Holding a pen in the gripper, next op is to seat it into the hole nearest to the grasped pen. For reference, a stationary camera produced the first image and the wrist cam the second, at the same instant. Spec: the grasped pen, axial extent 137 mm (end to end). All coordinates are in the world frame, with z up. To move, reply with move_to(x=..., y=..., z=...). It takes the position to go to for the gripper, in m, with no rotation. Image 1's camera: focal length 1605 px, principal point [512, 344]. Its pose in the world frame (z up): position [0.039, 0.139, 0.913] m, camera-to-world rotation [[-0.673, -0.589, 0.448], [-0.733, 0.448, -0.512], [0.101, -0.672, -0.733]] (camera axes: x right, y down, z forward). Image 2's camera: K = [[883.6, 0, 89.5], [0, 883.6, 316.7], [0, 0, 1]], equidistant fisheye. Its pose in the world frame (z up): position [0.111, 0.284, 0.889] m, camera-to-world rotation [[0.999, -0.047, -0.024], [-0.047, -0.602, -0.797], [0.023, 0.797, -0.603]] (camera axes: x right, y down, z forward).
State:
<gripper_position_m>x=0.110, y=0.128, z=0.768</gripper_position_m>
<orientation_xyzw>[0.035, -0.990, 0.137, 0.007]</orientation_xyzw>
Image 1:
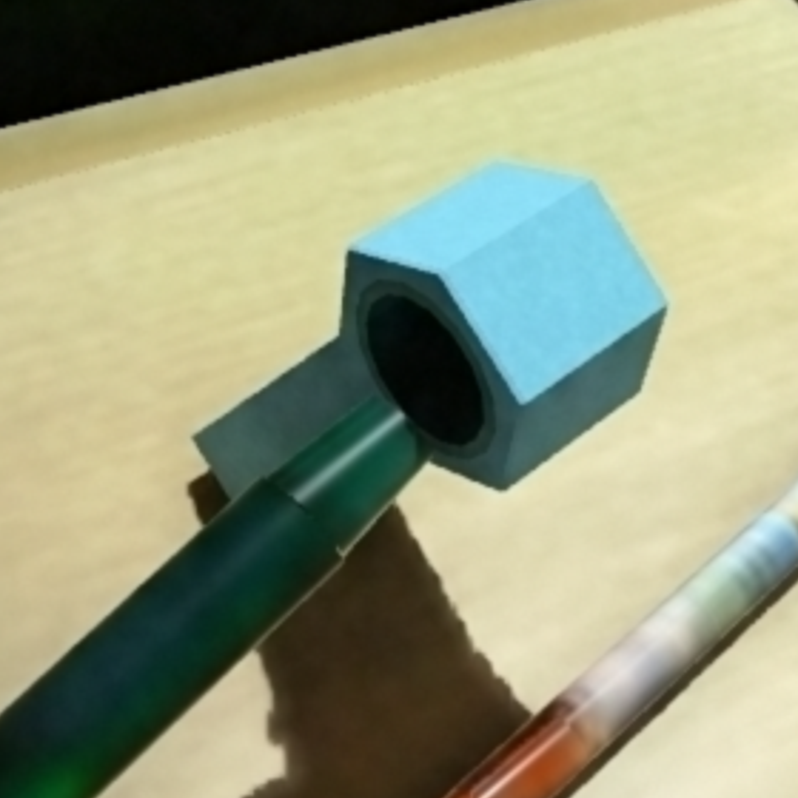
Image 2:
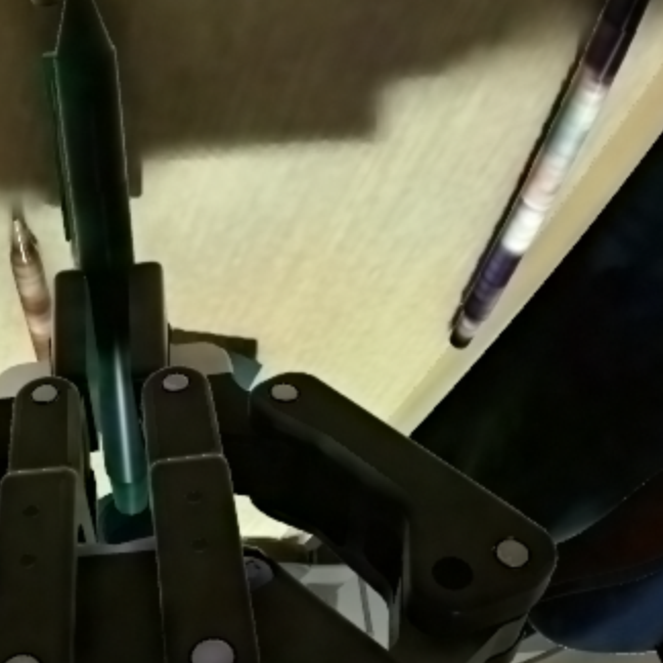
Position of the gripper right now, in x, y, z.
x=0.110, y=0.128, z=0.768
